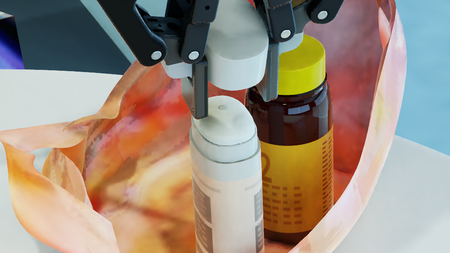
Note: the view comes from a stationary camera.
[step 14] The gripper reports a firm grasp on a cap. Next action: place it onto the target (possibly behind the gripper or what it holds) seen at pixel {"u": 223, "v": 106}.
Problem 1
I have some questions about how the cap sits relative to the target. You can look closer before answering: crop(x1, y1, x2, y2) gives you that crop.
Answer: crop(150, 0, 310, 160)
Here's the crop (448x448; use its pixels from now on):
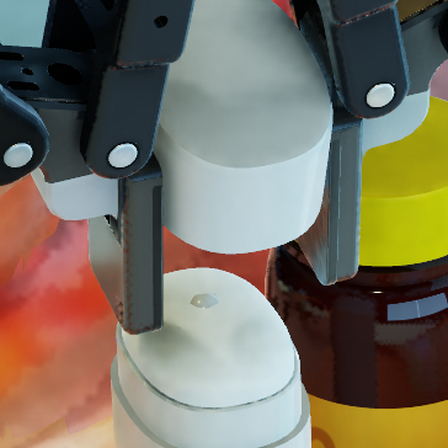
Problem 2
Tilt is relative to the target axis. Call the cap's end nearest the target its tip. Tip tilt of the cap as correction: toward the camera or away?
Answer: As correction, the tip should be tilted 17° toward the camera.
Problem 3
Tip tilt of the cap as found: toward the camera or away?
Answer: As found, the tip is tilted 17° away from the camera.
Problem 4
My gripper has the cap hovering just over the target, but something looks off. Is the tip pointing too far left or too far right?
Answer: Too far left.
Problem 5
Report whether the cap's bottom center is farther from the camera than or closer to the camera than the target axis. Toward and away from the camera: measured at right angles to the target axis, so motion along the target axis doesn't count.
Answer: closer
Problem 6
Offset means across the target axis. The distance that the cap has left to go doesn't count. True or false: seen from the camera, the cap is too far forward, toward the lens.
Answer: True
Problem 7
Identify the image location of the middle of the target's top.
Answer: [205, 297]
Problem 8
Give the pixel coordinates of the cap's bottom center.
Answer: [218, 156]
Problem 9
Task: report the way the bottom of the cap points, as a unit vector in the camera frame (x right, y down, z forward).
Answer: [-0.07, 0.65, 0.76]
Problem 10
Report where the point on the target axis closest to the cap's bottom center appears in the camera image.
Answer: [198, 148]
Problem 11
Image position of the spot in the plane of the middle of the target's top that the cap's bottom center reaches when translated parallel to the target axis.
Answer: [225, 306]
